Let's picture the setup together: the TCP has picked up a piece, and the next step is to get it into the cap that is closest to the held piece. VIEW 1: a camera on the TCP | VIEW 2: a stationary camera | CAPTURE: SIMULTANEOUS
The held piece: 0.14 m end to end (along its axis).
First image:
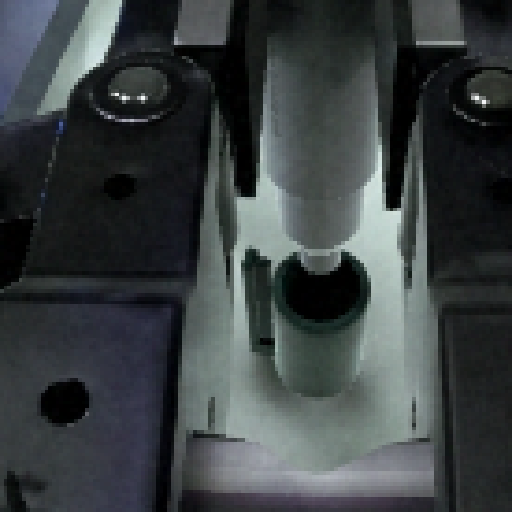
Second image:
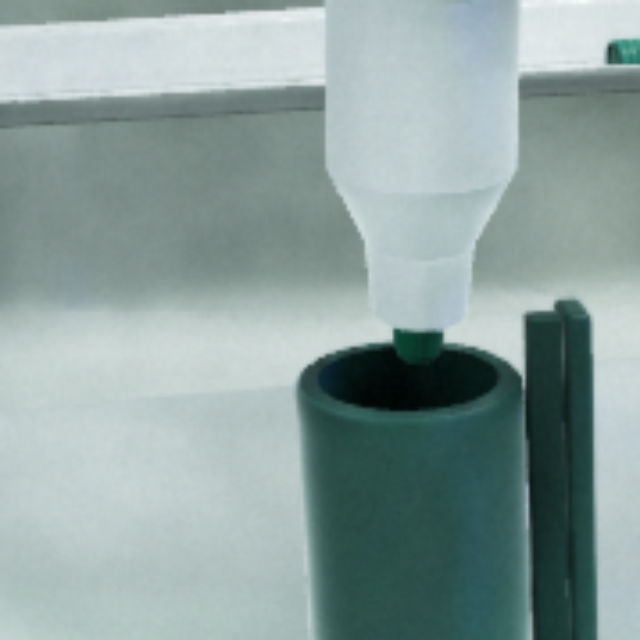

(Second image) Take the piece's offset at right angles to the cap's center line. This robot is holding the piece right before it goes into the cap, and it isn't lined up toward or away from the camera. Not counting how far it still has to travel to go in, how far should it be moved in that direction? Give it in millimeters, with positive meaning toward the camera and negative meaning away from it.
-1.8 mm
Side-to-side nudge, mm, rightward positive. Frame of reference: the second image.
-0.9 mm
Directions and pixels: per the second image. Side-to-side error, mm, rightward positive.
0.9 mm
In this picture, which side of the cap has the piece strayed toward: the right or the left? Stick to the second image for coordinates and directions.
It has strayed toward the right.
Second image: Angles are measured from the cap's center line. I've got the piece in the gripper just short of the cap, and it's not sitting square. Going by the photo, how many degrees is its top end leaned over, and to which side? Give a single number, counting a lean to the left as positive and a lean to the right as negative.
-2°
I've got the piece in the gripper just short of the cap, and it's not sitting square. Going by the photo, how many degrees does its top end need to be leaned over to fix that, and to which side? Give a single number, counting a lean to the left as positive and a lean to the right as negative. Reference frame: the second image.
2°
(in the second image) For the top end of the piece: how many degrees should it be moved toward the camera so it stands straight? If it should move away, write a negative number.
-5°
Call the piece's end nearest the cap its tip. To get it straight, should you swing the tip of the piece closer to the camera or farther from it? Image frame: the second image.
closer
